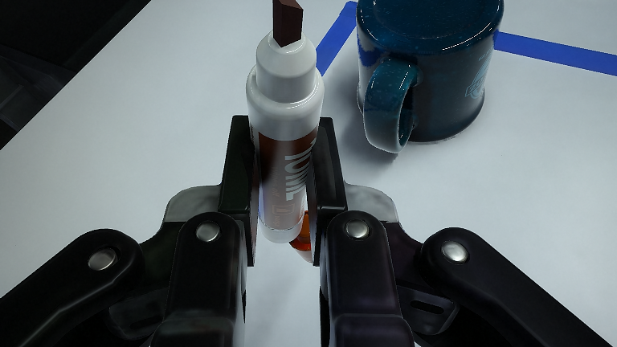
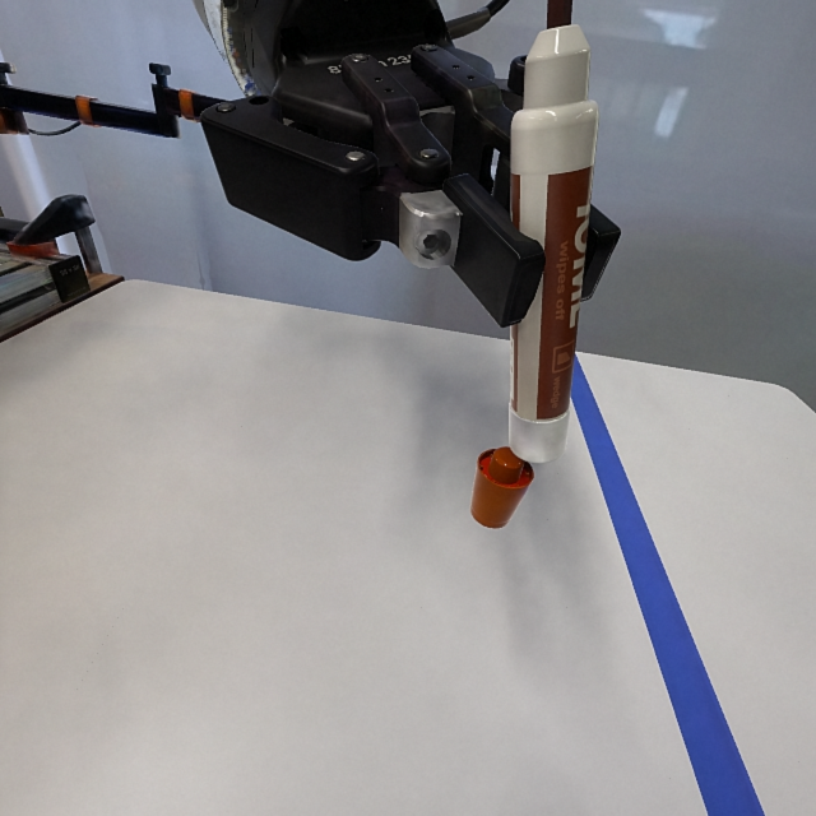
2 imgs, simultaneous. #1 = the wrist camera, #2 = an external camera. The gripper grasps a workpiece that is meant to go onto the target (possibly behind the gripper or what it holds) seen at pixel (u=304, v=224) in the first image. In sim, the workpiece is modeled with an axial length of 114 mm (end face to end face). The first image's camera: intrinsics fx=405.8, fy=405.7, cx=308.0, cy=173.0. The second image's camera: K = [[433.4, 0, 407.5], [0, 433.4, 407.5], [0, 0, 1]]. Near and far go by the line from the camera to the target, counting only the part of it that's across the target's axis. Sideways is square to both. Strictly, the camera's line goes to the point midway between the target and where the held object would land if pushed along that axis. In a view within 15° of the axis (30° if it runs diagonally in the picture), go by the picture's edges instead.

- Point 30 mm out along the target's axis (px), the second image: [537, 376]
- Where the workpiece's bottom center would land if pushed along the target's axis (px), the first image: [282, 225]
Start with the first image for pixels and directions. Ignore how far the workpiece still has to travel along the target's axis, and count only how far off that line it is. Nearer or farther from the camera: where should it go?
nearer
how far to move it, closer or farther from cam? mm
closer, 4 mm
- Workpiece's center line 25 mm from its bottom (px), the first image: [281, 200]
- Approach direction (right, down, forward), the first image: [0.17, 0.51, 0.84]
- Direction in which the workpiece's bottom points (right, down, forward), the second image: [0.14, 0.80, 0.59]
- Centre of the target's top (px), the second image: [509, 455]
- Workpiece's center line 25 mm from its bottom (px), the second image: [540, 381]
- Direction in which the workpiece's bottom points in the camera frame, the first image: [-0.07, 0.45, 0.89]
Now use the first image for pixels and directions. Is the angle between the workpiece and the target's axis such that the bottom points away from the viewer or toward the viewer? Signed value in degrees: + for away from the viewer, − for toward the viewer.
10
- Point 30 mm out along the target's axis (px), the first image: [289, 190]
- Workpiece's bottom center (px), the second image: [537, 444]
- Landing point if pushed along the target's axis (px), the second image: [534, 450]
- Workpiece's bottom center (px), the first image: [280, 223]
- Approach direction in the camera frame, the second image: [-0.12, 0.80, 0.58]
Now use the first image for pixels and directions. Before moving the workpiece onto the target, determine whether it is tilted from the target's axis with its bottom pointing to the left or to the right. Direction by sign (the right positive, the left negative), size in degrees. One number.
-10
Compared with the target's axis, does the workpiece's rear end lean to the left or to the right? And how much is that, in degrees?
10° right
